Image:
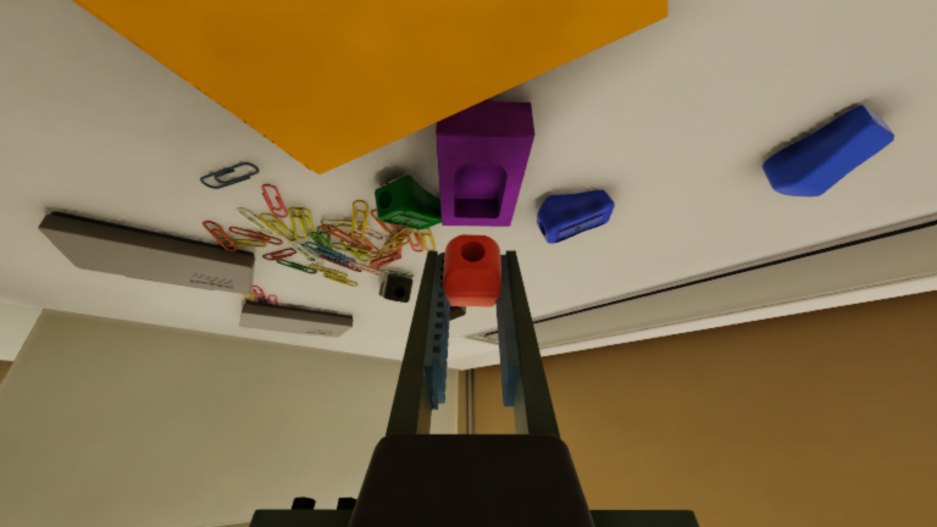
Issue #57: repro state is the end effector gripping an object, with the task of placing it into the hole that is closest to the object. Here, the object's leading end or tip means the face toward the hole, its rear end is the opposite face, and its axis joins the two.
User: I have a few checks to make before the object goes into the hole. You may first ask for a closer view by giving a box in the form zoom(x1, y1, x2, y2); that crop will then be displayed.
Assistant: zoom(360, 120, 600, 360)
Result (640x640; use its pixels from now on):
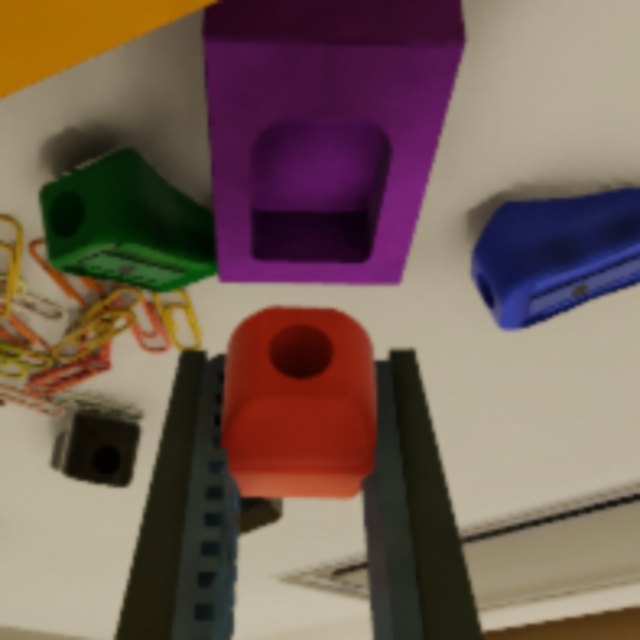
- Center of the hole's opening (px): [316, 198]
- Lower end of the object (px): [299, 381]
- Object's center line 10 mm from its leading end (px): [298, 443]
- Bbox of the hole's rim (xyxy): [249, 117, 391, 263]
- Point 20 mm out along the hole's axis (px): [319, 306]
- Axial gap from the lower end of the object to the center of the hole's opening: 33 mm
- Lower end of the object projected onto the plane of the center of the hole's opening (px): [296, 191]

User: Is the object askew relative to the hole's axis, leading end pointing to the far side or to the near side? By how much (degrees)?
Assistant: Far side, 7°

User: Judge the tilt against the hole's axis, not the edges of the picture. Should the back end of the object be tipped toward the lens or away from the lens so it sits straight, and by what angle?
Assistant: Away from the lens, 7°

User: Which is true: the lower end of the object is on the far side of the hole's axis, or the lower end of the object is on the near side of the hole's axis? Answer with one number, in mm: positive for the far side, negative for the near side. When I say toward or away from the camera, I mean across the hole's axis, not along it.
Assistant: -2

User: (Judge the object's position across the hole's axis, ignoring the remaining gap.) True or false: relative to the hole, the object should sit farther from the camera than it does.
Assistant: True

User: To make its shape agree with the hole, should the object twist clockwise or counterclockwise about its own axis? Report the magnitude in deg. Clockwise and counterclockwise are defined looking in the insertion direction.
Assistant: Clockwise, 2°

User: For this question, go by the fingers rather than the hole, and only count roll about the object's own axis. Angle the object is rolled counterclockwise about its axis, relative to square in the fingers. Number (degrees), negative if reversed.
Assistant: -1
